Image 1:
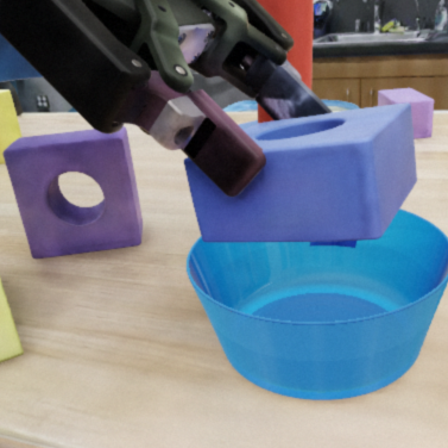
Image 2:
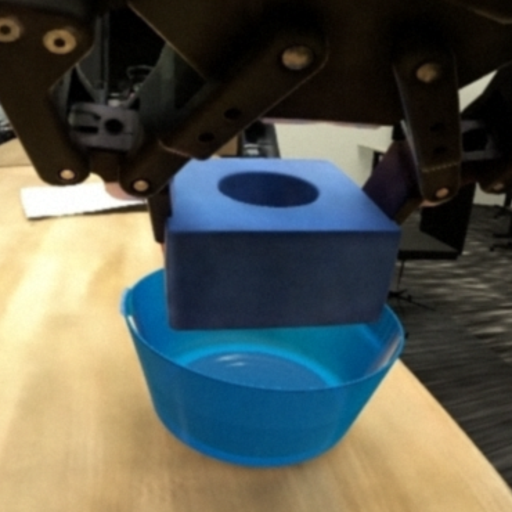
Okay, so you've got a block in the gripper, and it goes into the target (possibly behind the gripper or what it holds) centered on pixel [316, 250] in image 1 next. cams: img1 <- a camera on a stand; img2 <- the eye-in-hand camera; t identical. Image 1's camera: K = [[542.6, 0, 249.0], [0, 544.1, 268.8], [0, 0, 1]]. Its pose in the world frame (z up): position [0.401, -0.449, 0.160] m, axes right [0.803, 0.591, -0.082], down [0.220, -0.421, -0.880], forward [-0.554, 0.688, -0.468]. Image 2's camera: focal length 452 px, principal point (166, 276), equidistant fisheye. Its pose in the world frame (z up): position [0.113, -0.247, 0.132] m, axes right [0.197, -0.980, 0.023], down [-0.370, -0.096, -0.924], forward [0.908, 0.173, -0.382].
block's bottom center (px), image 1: (315, 212)
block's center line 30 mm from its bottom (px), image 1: (305, 145)
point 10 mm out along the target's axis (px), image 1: (315, 229)
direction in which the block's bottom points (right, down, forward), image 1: [0.19, 0.91, 0.37]
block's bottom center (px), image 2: (259, 273)
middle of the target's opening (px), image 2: (266, 307)
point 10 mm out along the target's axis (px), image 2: (269, 286)
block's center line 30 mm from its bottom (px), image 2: (265, 204)
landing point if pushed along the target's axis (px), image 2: (255, 309)
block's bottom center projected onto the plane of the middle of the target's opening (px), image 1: (316, 244)
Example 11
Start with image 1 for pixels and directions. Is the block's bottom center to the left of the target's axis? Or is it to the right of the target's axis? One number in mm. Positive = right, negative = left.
0.1
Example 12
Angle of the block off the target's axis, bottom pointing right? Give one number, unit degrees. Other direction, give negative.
7.1
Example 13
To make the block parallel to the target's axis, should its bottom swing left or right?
left
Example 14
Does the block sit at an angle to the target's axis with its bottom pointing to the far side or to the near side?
near side
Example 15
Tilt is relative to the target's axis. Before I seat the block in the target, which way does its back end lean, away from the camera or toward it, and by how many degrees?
Away from the camera, by 5.1 degrees.
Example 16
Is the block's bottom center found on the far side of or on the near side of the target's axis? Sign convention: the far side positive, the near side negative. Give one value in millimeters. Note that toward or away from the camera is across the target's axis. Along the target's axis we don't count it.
5.5
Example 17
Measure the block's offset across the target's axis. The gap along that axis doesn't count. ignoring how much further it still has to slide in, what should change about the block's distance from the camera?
make it closer
